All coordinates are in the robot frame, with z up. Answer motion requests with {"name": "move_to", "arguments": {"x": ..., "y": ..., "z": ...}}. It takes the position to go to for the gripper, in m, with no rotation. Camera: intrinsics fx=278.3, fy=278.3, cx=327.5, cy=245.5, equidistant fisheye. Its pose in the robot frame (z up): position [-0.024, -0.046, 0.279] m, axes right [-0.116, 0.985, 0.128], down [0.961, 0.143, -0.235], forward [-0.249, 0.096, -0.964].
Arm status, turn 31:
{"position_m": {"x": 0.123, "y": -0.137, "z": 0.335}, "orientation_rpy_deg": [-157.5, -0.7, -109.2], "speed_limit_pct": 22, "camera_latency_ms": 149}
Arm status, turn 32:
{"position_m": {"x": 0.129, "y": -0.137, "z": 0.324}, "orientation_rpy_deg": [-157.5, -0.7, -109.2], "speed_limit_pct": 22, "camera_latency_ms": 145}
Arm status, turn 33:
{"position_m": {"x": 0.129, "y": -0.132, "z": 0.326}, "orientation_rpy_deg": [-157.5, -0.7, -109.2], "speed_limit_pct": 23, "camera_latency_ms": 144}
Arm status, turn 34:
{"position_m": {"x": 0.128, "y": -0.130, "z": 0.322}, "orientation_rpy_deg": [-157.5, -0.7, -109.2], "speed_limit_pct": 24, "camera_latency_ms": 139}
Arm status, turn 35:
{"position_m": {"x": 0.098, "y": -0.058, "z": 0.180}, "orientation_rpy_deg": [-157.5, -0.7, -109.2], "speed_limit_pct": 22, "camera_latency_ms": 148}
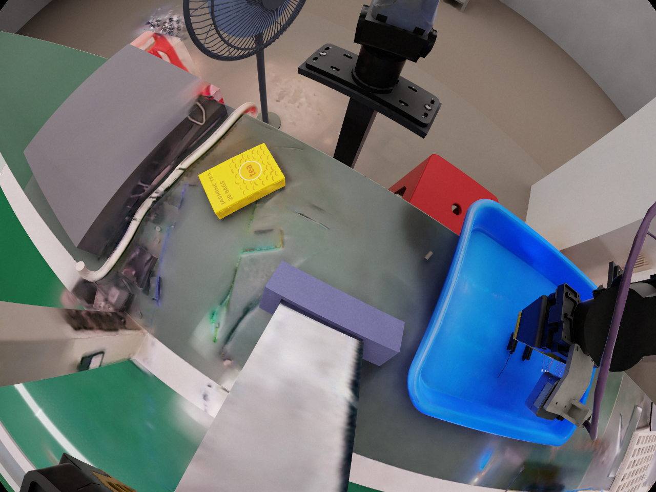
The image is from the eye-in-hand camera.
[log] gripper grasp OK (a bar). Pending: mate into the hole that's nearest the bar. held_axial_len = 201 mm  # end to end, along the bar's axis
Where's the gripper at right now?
{"x": 0.098, "y": -0.058, "z": 0.180}
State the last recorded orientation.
[-157.5, -0.7, -109.2]
